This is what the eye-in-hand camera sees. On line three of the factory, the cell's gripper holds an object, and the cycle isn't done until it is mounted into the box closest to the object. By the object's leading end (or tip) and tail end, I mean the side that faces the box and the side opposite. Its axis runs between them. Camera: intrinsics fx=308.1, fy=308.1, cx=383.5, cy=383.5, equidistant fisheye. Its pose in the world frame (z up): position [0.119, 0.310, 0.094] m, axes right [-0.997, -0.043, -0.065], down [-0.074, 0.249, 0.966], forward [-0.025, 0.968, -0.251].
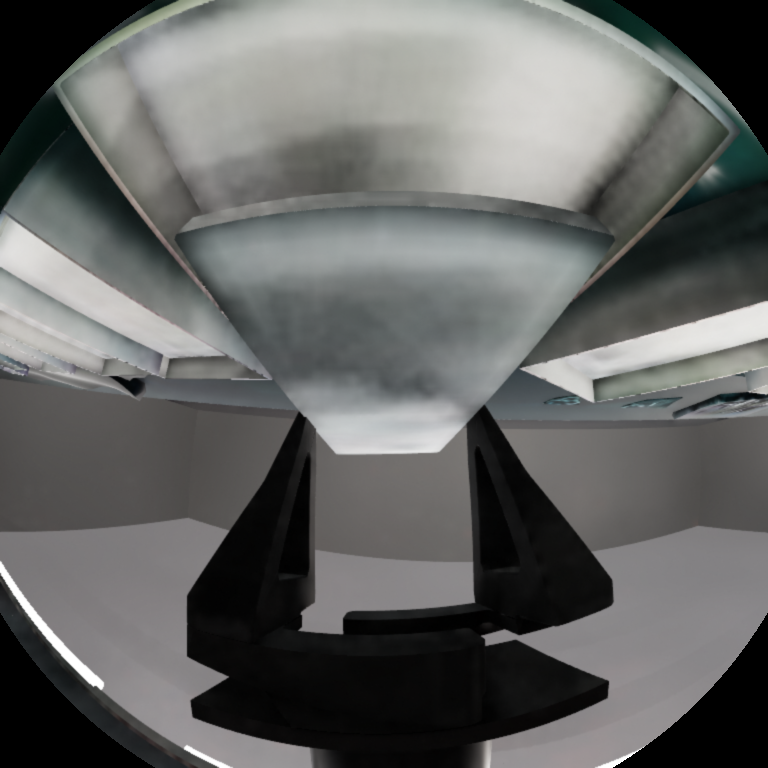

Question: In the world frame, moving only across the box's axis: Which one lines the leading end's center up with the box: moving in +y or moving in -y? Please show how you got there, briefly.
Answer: Move right ≈ -6.7 mm, along [-1.00, -0.02, 0.00]
Move away from the camera ≈ -17.6 mm, along [-0.02, 1.00, 0.00]
y: -6.7 × -0.02 + -17.6 × 1.0 = -17.5 mm
=> -y

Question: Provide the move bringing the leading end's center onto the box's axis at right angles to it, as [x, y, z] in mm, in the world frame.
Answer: [7.1, -17.5, 0.0]

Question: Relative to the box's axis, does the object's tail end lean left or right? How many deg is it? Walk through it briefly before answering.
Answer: Leading end at [391, 401]
10 mm back along its center line: [392, 430]
If it were straight, that would be at [389, 430]
The difference has a component of 2.4 px right
At about 2.98 px/mm, that's 2.4 / 2.98 = 0.8 mm
Its tail end leans asin(0.8 / 10) = 5° that way, so its leading end points left
=> right, 5 degrees

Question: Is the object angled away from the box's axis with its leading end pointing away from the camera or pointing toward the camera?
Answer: away

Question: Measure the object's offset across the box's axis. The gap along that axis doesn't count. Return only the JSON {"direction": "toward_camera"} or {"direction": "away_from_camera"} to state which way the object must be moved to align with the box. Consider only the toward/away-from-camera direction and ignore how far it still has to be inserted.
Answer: {"direction": "toward_camera"}

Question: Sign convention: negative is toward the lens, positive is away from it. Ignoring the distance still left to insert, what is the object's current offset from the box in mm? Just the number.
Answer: 17.6

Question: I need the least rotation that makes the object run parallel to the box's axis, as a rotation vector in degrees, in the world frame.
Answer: [-8, 5, 0]

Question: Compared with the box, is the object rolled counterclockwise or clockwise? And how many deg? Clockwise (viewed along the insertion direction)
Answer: counterclockwise, 3 degrees

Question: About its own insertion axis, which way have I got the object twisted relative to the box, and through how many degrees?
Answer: Counterclockwise, through 3 degrees.
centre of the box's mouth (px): [377, 309]
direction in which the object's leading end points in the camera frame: [-0.02, -0.92, 0.38]
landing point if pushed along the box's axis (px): [395, 333]
